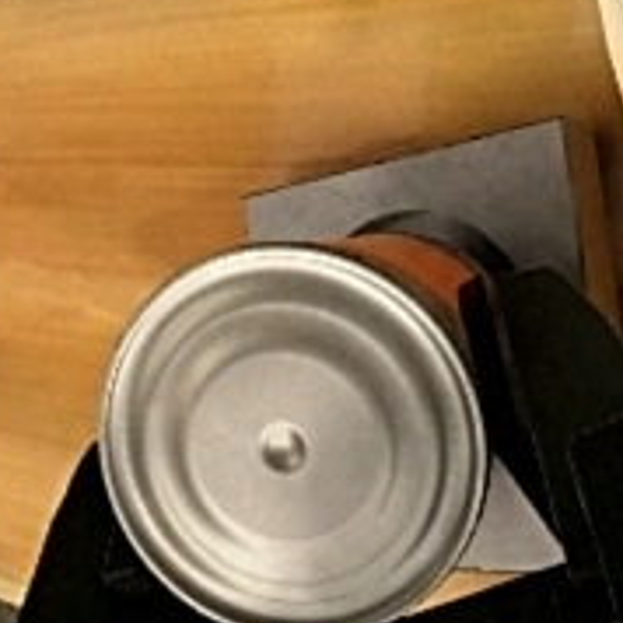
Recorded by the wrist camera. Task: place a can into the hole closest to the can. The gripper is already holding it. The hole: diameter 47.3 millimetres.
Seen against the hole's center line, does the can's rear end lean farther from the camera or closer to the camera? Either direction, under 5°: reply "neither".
Closer
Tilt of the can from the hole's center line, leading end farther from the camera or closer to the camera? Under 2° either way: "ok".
Farther
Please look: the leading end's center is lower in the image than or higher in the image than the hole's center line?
Lower
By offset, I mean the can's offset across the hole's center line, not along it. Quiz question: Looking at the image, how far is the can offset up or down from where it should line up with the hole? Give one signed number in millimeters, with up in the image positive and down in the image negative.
-2.3 mm
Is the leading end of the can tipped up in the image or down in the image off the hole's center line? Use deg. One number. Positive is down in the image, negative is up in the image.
-6
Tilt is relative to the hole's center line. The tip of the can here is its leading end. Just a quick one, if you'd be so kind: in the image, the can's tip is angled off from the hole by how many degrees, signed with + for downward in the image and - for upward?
-6°
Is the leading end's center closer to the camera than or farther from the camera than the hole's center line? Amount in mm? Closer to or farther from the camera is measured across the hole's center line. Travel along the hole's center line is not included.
Closer, 0.9 mm
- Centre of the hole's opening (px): (412, 342)
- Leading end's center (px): (393, 359)
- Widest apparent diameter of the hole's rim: 263 px
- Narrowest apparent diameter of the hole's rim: 232 px
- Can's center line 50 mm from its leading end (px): (310, 426)
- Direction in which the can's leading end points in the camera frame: [0.25, -0.13, 0.96]
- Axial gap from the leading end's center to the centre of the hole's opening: 9.5 mm
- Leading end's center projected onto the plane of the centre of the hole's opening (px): (419, 353)
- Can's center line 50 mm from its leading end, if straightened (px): (199, 402)
